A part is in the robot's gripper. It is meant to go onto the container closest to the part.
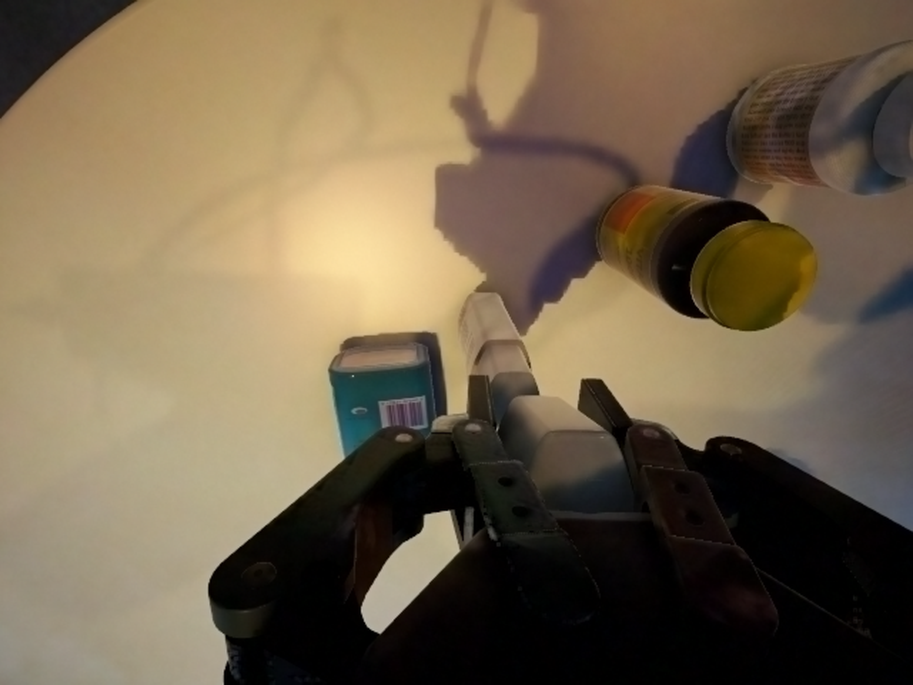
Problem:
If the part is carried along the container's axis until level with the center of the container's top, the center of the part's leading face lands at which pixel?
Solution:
(514, 403)

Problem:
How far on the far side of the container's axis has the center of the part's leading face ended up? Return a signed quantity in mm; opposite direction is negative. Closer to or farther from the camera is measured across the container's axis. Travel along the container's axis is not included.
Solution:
-5

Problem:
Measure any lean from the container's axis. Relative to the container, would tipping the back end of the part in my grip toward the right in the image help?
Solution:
No

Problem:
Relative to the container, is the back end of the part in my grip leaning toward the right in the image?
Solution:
Yes

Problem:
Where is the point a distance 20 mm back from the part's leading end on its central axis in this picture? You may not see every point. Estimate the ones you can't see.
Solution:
(550, 487)

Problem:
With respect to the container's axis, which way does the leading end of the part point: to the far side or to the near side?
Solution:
Far side

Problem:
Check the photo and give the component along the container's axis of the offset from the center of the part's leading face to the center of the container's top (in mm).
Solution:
38

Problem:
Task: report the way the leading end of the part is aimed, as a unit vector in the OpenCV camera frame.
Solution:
[-0.05, -0.07, 1.00]

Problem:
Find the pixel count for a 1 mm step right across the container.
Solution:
2.5
